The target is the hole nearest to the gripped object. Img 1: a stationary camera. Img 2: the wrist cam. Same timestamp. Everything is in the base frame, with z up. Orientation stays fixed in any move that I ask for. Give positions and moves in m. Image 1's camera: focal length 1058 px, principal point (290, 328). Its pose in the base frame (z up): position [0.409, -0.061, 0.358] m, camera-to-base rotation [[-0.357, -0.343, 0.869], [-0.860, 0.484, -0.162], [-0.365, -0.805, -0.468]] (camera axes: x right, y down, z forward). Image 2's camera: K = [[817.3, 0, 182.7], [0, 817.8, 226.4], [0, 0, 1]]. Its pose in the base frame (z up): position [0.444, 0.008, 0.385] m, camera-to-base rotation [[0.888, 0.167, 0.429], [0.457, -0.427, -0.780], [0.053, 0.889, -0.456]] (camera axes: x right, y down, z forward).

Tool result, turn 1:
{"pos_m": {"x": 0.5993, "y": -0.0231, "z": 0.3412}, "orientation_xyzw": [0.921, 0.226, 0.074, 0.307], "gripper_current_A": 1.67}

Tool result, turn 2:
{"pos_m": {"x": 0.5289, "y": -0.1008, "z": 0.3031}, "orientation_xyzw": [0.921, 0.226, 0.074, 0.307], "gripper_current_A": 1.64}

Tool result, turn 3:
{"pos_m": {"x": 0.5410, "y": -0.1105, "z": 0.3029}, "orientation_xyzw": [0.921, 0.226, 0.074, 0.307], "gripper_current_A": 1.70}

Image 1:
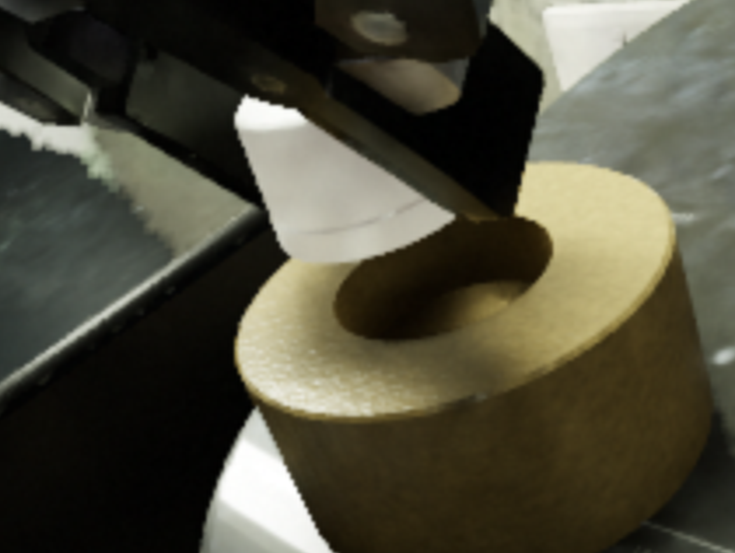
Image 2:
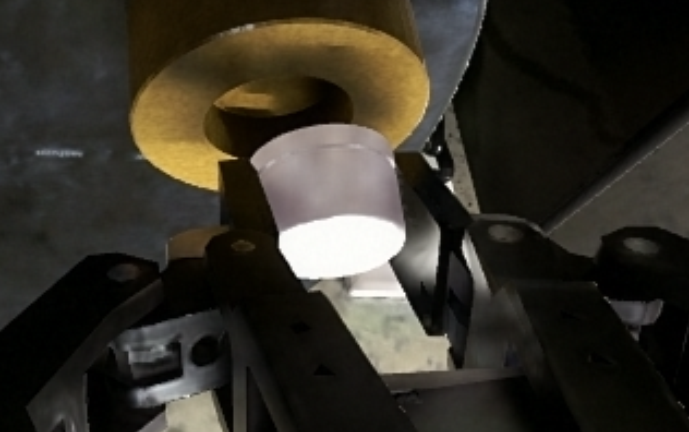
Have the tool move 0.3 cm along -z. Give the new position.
{"x": 0.5410, "y": -0.1105, "z": 0.2999}
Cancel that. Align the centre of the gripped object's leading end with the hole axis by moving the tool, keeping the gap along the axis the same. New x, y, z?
{"x": 0.5337, "y": -0.1127, "z": 0.3029}
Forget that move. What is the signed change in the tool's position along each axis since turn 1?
{"x": -0.0583, "y": -0.0874, "z": -0.0383}
